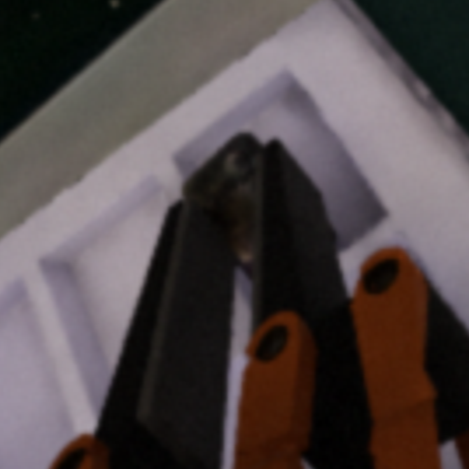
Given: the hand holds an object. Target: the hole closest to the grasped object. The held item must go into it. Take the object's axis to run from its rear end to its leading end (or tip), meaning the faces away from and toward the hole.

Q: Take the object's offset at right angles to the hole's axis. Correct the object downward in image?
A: No
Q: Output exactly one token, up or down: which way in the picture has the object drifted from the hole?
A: down
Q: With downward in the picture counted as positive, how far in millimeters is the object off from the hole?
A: +9 mm
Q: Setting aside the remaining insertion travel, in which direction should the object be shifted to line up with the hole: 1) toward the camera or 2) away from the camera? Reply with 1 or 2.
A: 2
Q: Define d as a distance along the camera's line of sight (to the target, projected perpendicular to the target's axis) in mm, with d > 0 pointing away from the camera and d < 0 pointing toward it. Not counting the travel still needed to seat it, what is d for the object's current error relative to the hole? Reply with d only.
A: -4
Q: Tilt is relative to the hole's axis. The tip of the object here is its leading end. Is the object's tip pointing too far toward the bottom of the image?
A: No
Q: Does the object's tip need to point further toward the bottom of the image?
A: Yes
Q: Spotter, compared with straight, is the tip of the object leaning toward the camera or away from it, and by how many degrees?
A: Away from the camera, 14°
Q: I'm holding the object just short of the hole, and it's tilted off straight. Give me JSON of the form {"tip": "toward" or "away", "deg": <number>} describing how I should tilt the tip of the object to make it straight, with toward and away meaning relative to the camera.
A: {"tip": "toward", "deg": 14}
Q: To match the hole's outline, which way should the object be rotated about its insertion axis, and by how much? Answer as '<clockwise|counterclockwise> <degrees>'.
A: clockwise 4
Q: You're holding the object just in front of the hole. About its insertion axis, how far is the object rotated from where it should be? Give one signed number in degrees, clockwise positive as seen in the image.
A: -4°
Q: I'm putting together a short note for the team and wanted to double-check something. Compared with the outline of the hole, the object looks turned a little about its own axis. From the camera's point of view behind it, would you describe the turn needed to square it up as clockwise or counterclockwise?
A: Clockwise
